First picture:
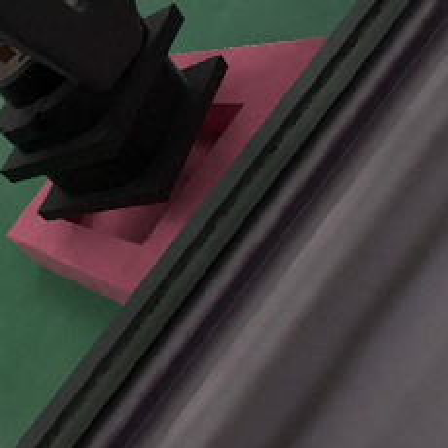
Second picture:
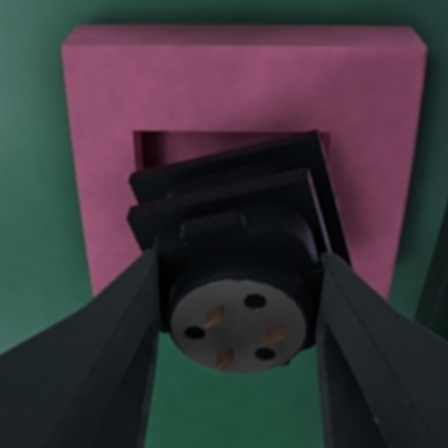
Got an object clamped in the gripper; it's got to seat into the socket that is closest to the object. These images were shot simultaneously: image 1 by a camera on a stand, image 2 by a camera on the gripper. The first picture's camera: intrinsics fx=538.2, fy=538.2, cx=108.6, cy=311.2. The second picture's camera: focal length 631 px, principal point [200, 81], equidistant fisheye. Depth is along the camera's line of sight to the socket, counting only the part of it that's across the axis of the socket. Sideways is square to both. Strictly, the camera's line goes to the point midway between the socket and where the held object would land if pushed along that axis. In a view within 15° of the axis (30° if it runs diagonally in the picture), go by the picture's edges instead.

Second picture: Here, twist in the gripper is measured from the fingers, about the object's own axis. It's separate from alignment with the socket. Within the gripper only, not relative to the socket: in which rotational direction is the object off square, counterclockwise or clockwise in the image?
Counterclockwise

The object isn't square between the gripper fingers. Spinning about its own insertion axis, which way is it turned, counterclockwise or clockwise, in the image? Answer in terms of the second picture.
counterclockwise

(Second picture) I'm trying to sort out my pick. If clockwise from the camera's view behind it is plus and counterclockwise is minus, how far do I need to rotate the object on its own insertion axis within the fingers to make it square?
18°

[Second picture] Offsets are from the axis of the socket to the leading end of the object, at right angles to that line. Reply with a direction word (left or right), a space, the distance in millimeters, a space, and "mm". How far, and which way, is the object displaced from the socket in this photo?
right 3.8 mm

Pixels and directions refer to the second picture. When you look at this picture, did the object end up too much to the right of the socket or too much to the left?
right

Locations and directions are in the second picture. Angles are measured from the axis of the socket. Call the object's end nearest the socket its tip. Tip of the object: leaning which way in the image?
Right

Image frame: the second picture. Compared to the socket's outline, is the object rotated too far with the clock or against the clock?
against

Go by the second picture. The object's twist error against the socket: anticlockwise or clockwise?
The twist error is anticlockwise.
